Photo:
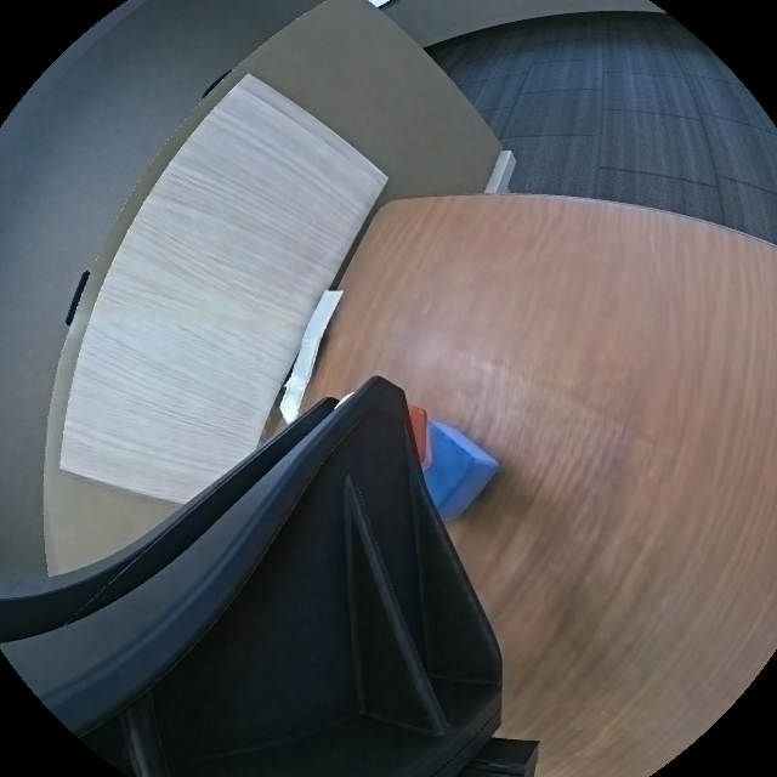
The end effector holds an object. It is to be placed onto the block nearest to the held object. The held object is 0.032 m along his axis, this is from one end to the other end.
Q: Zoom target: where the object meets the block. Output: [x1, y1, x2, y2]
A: [360, 390, 570, 600]
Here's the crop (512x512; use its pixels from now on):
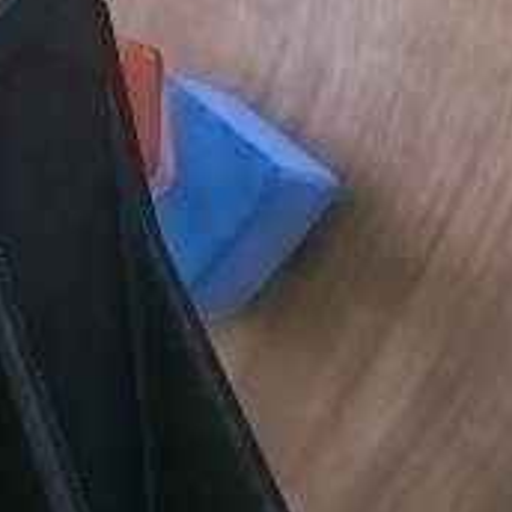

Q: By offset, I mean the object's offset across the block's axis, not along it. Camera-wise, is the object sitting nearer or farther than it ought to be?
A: nearer

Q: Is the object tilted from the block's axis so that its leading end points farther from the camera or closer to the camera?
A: Closer

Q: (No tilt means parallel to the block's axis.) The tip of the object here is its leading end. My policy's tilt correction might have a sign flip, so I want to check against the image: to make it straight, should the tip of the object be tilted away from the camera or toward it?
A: The tip should be tilted away from the camera.

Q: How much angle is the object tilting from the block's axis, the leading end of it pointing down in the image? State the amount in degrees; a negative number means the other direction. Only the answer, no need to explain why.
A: 12

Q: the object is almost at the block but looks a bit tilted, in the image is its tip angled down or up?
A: its tip is angled down.

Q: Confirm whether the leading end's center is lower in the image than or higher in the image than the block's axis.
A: Higher

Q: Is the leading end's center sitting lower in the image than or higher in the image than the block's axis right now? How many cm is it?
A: Higher, 0.4 cm
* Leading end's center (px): (131, 163)
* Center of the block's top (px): (153, 194)
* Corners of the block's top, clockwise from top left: (150, 59), (285, 172), (155, 332), (42, 209)
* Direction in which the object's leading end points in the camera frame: [0.59, 0.46, 0.66]
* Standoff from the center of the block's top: 1.1 cm
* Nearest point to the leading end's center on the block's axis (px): (113, 189)
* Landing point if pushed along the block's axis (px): (170, 169)
